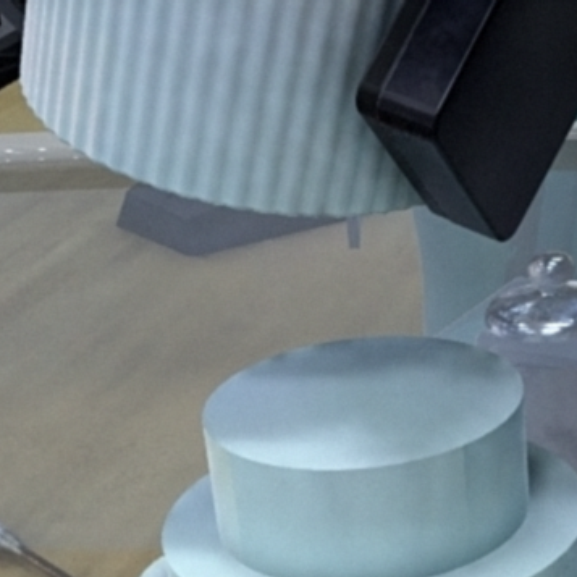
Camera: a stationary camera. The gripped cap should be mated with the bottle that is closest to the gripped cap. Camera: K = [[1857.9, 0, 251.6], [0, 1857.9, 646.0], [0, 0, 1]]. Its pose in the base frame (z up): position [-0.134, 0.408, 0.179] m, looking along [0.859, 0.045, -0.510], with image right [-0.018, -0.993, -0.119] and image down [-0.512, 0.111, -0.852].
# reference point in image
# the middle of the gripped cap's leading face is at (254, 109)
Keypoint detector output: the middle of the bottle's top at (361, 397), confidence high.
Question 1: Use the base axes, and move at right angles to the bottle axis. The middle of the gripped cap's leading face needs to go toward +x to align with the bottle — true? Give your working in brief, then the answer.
Move to the right ≈ 6.5 mm, along [-0.01, -1.00, 0.00]
Move further from the camera ≈ -12.3 mm, along [1.00, -0.01, 0.00]
x: 6.5 × -0.01 + -12.3 × 1.0 = -12.4 mm
=> no
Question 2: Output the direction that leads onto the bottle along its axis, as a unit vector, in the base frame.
[0.00, 0.00, -1.00]
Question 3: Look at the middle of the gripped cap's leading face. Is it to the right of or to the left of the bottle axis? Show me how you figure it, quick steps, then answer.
Lower end at (254, 109), bottle at (361, 397)
Gap along the axis ≈ 22.7 mm
Pushed straight on, it lands at (283, 353)
Its miss has a component of 72.2 px to the left
Scale that way ≈ 11.12 px/mm
Offset = 72.2 / 11.12 = 6.5 mm
=> left
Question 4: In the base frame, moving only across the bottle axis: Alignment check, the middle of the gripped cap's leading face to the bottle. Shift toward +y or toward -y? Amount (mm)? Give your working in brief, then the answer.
Move to the right ≈ 6.5 mm, along [-0.01, -1.00, 0.00]
Move further from the camera ≈ -12.3 mm, along [1.00, -0.01, 0.00]
y: 6.5 × -1.0 + -12.3 × -0.01 = -6.4 mm
=> -y, 6.4 mm
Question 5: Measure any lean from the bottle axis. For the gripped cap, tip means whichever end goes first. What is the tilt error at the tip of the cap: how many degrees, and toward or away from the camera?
9° away from the camera
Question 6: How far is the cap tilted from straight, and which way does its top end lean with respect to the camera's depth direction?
9 degrees, top end toward the camera
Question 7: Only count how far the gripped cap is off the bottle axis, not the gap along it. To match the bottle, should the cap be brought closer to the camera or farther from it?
Closer
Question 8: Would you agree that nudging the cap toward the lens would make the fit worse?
No
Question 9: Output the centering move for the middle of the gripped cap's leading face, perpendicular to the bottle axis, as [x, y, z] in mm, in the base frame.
[-12.4, -6.4, 0.0]
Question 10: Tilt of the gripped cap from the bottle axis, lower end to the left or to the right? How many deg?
left, 15°
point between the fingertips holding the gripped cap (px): (195, 97)
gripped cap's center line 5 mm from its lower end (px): (263, 53)
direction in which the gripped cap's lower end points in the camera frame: [-0.15, 0.77, 0.62]
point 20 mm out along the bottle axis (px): (339, 172)
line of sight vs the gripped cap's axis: 67°
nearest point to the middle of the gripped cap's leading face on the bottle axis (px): (336, 139)
